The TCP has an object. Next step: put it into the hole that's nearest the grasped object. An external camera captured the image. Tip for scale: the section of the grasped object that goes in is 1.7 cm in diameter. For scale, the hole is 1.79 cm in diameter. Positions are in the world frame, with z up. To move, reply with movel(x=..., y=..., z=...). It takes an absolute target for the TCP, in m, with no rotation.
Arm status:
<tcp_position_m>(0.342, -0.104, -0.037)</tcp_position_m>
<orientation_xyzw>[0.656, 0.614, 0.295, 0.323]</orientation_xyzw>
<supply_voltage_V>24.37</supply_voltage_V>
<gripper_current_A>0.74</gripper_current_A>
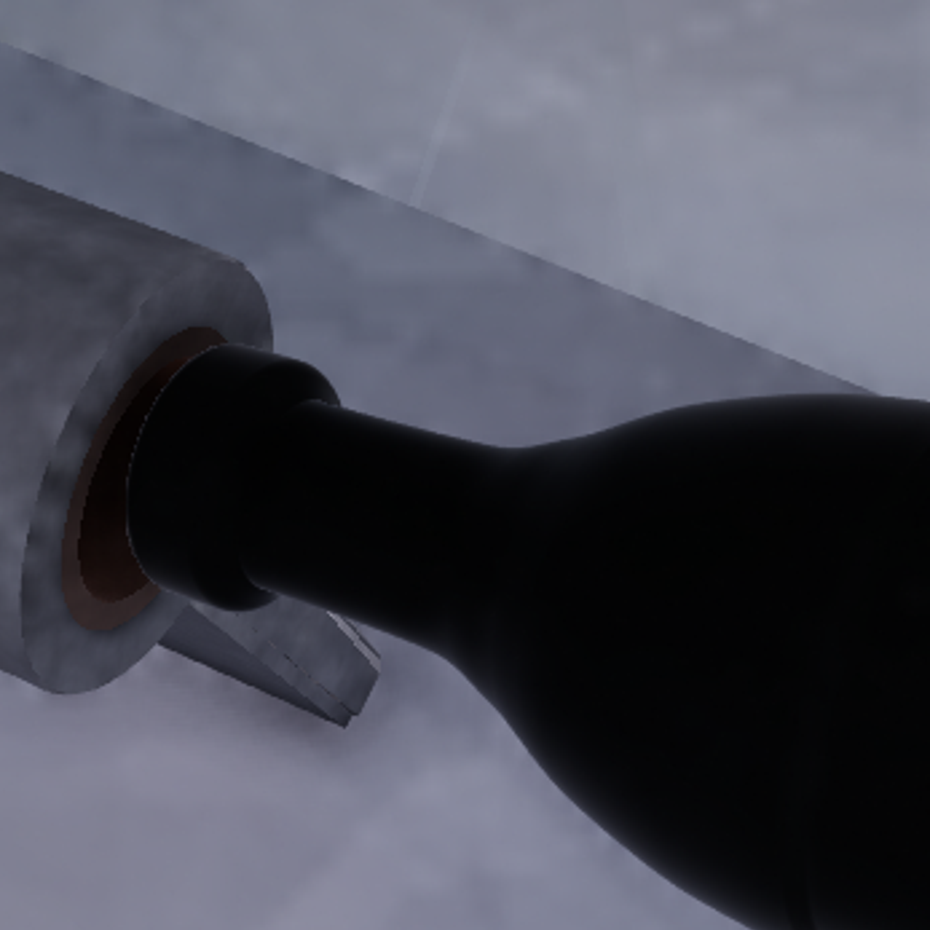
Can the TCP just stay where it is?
movel(x=0.342, y=-0.104, z=-0.037)
